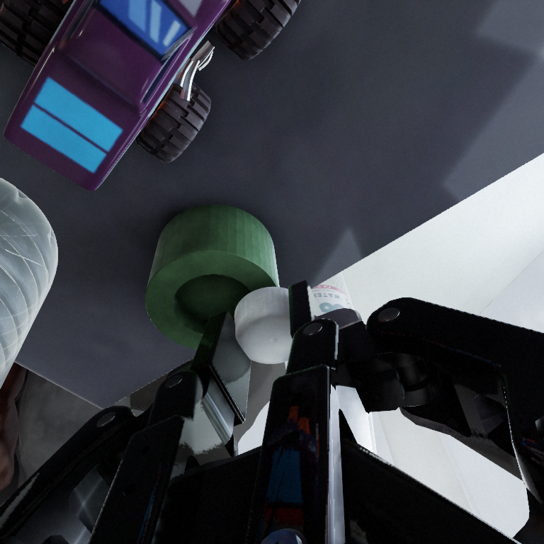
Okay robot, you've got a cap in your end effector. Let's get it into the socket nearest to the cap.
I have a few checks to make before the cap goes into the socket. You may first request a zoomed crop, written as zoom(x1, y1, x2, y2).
zoom(110, 180, 400, 470)
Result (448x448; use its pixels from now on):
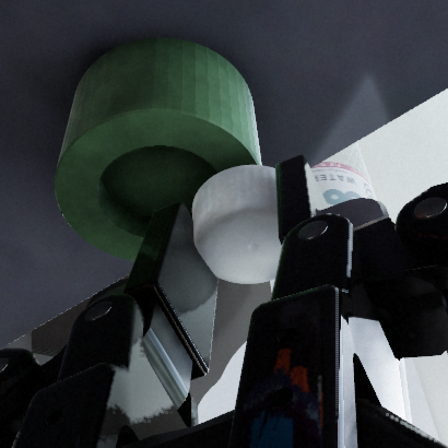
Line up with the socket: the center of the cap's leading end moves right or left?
Left
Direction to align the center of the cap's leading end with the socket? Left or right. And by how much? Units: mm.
Left, 21 mm
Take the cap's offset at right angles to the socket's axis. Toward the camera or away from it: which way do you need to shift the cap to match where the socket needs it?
Toward
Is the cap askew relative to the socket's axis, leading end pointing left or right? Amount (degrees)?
0°
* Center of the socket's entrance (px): [160, 195]
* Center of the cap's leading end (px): [248, 208]
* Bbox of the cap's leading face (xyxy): [192, 164, 304, 247]
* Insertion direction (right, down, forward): [-0.07, -0.61, 0.79]
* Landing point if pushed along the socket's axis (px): [248, 202]
